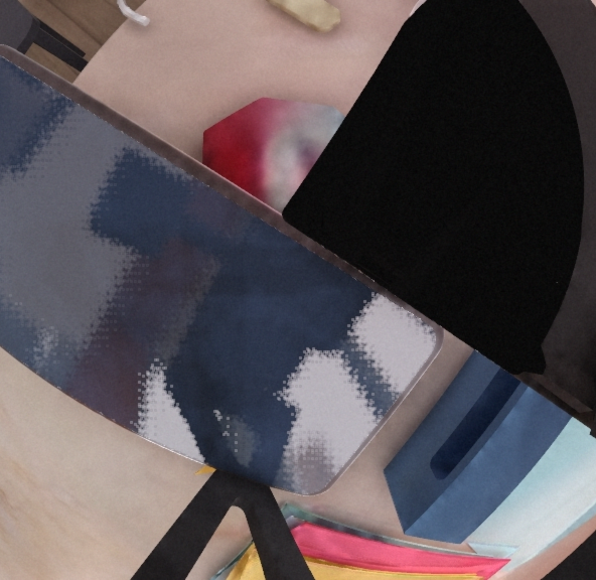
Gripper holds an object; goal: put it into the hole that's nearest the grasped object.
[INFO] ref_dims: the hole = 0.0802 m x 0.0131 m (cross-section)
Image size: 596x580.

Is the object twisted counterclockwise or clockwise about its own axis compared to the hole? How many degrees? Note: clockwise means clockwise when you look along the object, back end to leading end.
clockwise, 1.5 degrees
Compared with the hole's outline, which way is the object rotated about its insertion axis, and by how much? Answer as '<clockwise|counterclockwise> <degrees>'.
clockwise 1.5
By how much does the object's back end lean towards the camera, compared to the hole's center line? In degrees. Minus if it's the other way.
8.8
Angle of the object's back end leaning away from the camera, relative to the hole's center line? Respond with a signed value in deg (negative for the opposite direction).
-8.8
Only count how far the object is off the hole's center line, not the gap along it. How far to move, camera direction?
12.6 mm toward the camera.
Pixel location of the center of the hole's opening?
(501, 386)
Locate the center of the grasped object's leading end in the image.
(378, 421)
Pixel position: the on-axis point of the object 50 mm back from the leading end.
(235, 358)
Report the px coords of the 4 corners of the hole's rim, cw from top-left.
(552, 284), (576, 292), (439, 485), (427, 462)
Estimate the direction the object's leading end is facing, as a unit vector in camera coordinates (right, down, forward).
[0.77, 0.49, 0.41]
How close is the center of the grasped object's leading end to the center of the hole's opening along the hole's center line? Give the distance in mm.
29.7 mm
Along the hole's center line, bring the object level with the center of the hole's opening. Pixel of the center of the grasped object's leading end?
(444, 448)
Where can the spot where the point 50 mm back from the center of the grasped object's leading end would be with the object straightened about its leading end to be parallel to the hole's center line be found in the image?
(237, 348)
